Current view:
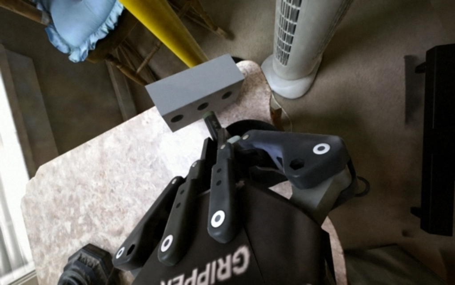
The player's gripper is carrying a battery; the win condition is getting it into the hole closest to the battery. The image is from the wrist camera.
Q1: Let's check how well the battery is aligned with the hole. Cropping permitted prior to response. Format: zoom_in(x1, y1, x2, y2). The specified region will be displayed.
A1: zoom_in(150, 60, 250, 160)
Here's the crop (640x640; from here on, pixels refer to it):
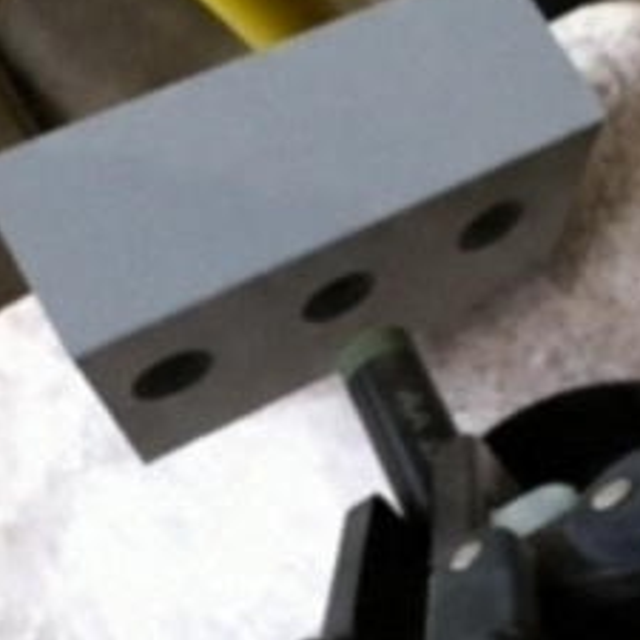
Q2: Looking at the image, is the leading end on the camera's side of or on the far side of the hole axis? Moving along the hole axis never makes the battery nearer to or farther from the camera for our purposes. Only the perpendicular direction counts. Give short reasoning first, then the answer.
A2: Leading end at [372, 346], hole at [339, 297]
Gap along the axis ≈ 14.1 mm
Pushed straight in, it lands at [332, 279]
Its miss has a component of 19.0 px towards the camera
Scale that way ≈ 2.35 px/mm
Offset = 19.0 / 2.35 = 8.1 mm
Final answer: camera's side
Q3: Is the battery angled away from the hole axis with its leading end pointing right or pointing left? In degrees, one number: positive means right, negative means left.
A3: +5
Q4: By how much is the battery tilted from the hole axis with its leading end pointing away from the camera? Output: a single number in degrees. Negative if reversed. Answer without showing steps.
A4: +14
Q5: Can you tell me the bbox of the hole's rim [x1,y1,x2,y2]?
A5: [301, 271, 376, 323]
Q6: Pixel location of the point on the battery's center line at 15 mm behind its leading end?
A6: [404, 416]
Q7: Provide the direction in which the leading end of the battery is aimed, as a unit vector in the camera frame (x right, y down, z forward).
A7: [-0.41, -0.84, 0.37]
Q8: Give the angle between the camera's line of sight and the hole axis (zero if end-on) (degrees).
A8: 67
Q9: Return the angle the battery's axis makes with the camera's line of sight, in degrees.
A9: 56
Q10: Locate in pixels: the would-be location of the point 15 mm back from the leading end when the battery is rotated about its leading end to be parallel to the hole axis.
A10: [415, 420]
